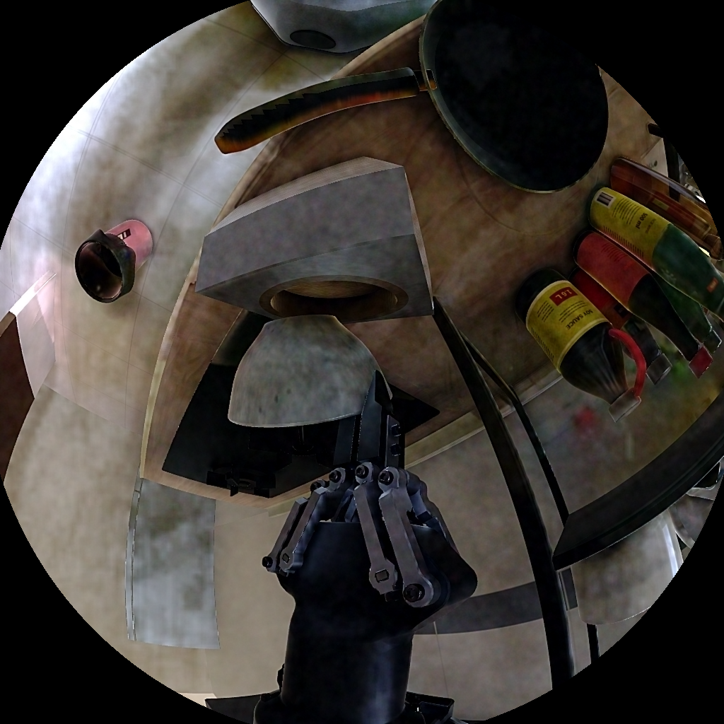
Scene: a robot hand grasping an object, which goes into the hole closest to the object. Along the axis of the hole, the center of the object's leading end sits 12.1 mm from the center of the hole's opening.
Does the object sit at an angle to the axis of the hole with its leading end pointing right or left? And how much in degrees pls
Left, 6°
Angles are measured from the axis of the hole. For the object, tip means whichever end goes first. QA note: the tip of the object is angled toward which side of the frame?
Left
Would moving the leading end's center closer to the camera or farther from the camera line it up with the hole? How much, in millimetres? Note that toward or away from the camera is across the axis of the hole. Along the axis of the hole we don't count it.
Hard to tell from this view: probably between 7.0 mm closer and 3.0 mm farther. I'd look again from closer, or from another side.
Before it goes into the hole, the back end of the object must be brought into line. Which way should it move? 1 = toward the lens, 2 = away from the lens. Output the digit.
1
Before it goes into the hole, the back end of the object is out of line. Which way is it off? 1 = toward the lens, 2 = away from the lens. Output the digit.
2
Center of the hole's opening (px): (333, 304)
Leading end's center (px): (299, 321)
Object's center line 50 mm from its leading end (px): (308, 394)
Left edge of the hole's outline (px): (271, 305)
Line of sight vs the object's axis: 82°
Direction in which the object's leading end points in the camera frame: [-0.12, -0.99, -0.03]
